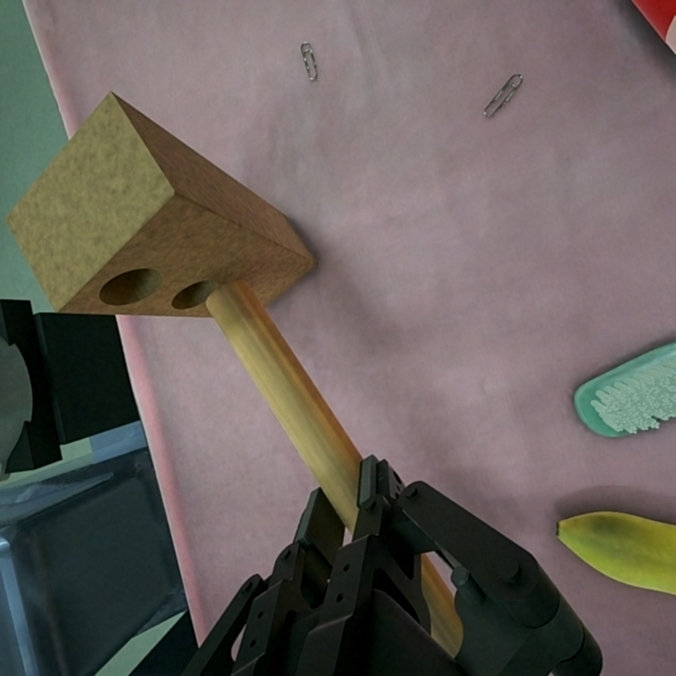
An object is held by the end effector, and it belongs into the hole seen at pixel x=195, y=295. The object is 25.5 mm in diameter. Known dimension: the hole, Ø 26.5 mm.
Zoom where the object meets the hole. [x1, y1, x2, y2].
[110, 250, 330, 470]
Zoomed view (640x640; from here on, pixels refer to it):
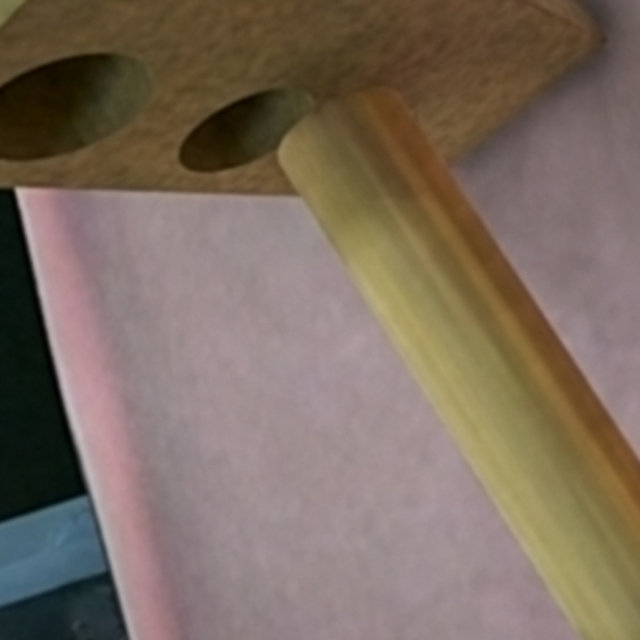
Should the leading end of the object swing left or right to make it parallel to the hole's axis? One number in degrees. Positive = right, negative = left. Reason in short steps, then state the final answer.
Leading end at [338, 125]
50 mm back along its center line: [480, 345]
If it were straight, that would be at [478, 347]
The difference has a component of 2.7 px right
At about 5.6 px/mm, that's 2.7 / 5.6 = 0.5 mm
Its back end leans asin(0.5 / 50) = 1° that way, so its leading end points left
=> 1
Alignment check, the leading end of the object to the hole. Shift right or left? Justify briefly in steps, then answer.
Leading end at [338, 125], hole at [248, 131]
Gap along the axis ≈ 8.5 mm
Pushed straight in, it lands at [315, 89]
Its miss has a component of 79.4 px right
Scale that way ≈ 5.46 px/mm
Offset = 79.4 / 5.46 = 14.5 mm
=> left
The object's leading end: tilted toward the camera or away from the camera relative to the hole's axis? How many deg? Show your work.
If it were straight, the object would be seen about 67° from end-on
It's seen about 67° from end-on
Its back end leans 67 - 67 = 0°
=> 0 deg
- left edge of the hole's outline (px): [182, 166]
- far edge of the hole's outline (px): [266, 155]
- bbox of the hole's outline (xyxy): [178, 87, 314, 172]
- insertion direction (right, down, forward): [-0.55, -0.82, 0.13]
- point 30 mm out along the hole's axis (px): [329, 262]
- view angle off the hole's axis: 65 deg
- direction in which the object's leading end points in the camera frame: [-0.56, -0.82, 0.12]
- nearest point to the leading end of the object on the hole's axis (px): [270, 167]
